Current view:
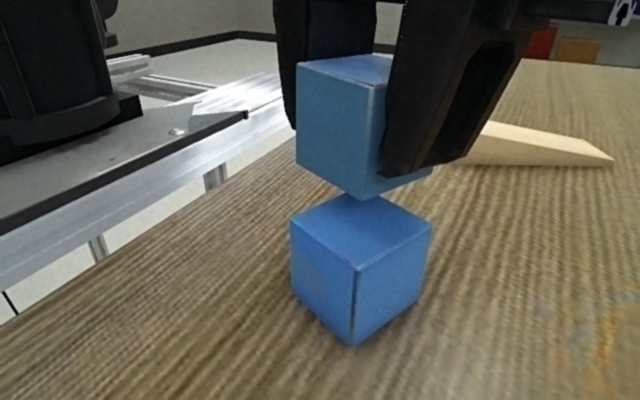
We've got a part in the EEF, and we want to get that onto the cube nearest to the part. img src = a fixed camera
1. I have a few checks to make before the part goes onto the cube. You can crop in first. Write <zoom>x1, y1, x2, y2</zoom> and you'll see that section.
<zoom>140, 20, 460, 340</zoom>
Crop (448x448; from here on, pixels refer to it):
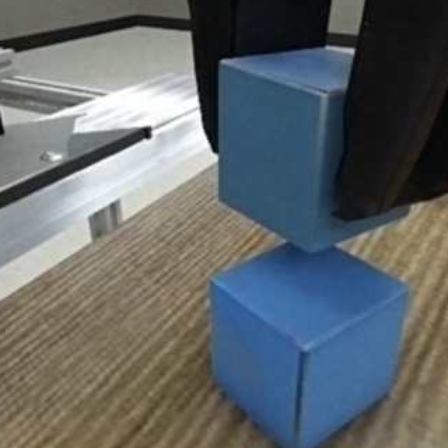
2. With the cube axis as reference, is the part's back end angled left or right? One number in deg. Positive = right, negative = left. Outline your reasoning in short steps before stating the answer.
Lower end at (312, 208)
20 mm back along its center line: (321, 116)
If it were straight, that would be at (319, 116)
The difference has a component of 2.4 px right
At about 5.14 px/mm, that's 2.4 / 5.14 = 0.5 mm
Its back end leans asin(0.5 / 20) = 1° that way, so its lower end points left
Answer: 1
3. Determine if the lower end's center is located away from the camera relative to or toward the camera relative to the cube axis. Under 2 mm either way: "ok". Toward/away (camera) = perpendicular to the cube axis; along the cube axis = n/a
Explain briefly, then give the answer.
Lower end at (312, 208), cube at (307, 280)
Gap along the axis ≈ 9.3 mm
Pushed straight on, it lands at (309, 245)
Its miss has a component of 34.7 px away from the camera
Scale that way ≈ 2.49 px/mm
Offset = 34.7 / 2.49 = 13.9 mm
Answer: Away
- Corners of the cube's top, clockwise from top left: (202, 275), (309, 229), (414, 285), (305, 351)
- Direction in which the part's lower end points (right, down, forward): [-0.04, 0.86, 0.50]
